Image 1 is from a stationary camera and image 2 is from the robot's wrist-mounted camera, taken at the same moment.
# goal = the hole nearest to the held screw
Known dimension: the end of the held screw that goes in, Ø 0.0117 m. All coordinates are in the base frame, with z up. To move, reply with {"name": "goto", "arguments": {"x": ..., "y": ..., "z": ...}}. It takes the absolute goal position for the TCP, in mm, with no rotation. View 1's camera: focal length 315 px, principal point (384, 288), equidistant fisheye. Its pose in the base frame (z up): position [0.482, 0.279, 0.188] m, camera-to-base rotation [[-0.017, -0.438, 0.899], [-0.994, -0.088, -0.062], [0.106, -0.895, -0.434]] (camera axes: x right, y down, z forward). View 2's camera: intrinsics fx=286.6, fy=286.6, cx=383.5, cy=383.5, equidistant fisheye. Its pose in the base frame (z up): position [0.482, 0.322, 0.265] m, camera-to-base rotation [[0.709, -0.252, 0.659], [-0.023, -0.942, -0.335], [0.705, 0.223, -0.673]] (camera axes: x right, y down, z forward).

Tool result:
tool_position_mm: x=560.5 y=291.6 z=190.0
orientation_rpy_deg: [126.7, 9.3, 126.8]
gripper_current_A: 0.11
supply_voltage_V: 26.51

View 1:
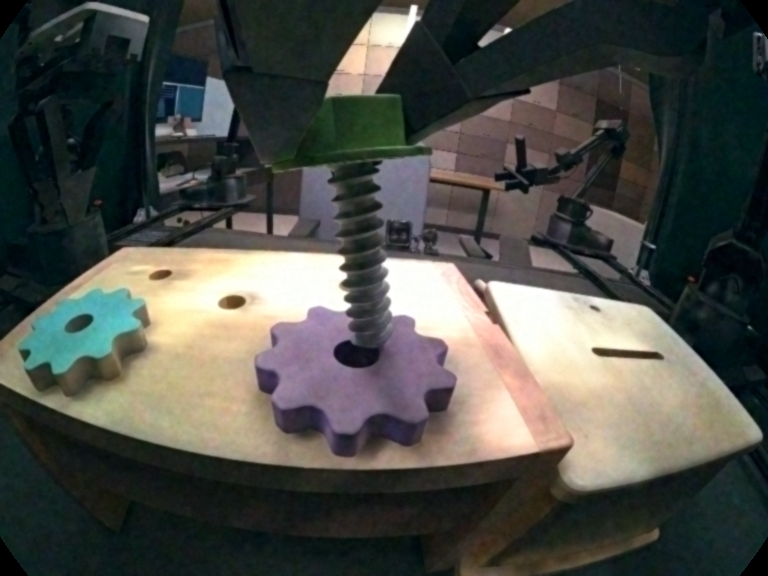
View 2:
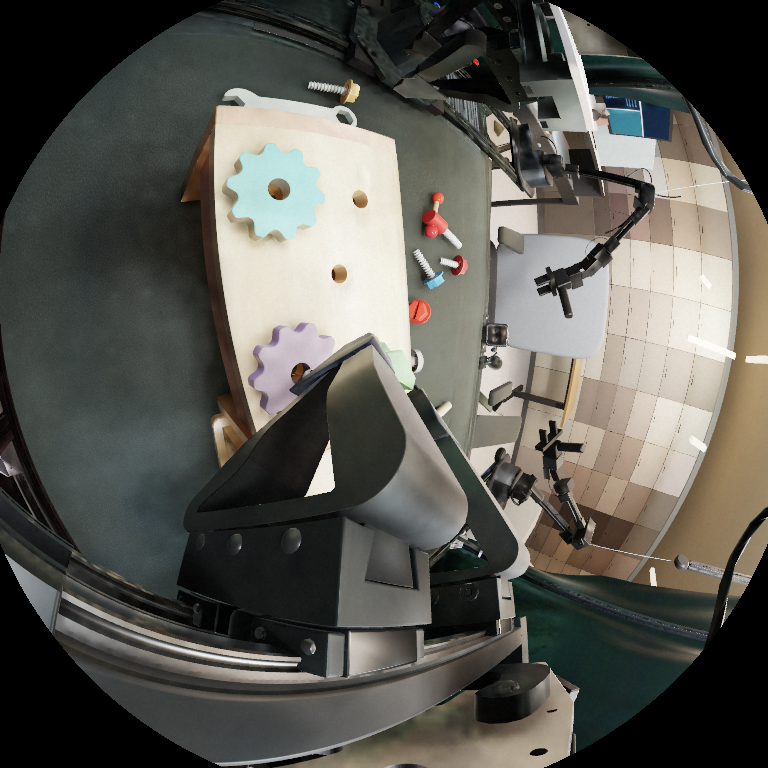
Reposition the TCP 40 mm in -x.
{"name": "goto", "arguments": {"x": 520.5, "y": 291.6, "z": 190.0}}
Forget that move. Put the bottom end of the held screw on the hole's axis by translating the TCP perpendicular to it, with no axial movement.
{"name": "goto", "arguments": {"x": 557.0, "y": 294.9, "z": 190.0}}
